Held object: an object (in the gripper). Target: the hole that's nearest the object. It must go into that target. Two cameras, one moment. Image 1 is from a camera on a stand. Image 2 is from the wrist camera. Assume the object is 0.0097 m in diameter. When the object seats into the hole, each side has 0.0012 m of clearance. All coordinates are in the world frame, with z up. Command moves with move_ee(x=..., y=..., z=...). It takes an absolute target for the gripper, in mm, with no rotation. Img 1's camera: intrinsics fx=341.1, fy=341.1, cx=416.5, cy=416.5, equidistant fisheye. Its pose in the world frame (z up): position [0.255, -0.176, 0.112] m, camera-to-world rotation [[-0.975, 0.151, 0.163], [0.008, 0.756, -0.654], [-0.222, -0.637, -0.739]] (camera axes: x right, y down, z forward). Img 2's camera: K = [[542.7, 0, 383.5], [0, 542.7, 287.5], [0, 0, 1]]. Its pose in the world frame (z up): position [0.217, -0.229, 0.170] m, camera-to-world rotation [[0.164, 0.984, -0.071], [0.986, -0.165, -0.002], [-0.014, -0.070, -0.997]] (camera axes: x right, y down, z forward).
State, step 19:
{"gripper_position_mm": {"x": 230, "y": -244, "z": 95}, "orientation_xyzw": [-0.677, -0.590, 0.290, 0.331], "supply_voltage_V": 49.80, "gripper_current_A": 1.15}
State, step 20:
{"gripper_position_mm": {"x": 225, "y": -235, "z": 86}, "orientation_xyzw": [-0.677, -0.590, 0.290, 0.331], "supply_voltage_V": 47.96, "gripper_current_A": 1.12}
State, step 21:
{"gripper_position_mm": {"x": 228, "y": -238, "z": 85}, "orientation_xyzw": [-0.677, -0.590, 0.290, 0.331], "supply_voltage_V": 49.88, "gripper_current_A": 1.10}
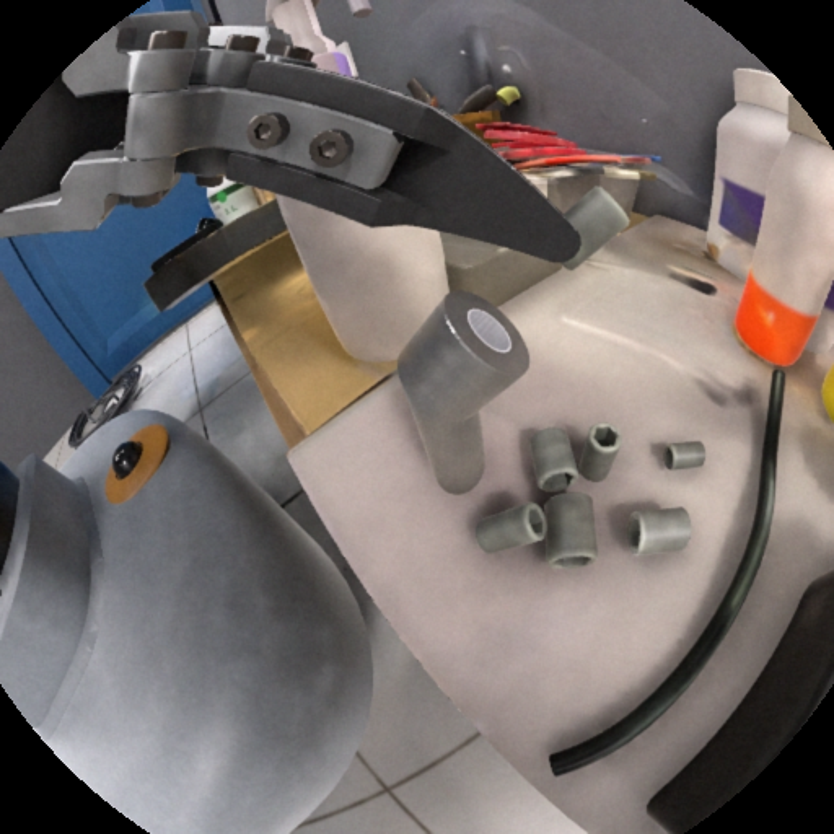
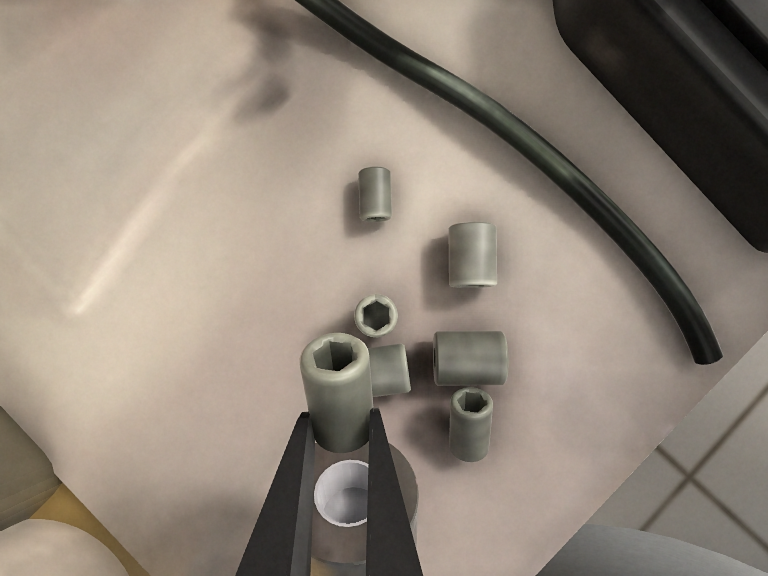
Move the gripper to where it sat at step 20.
move_ee(x=225, y=-235, z=86)
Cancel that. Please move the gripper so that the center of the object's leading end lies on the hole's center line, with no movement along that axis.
move_ee(x=226, y=-239, z=83)
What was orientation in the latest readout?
[-0.677, -0.590, 0.290, 0.331]
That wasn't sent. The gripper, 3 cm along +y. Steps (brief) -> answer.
Now at {"x": 228, "y": -238, "z": 85}
Move by {"x": 0, "y": 30, "z": 0}
x: 228 + 0 = 228
y: -238 + 30 = -208
z: 85 + 0 = 85
=> move_ee(x=228, y=-208, z=85)
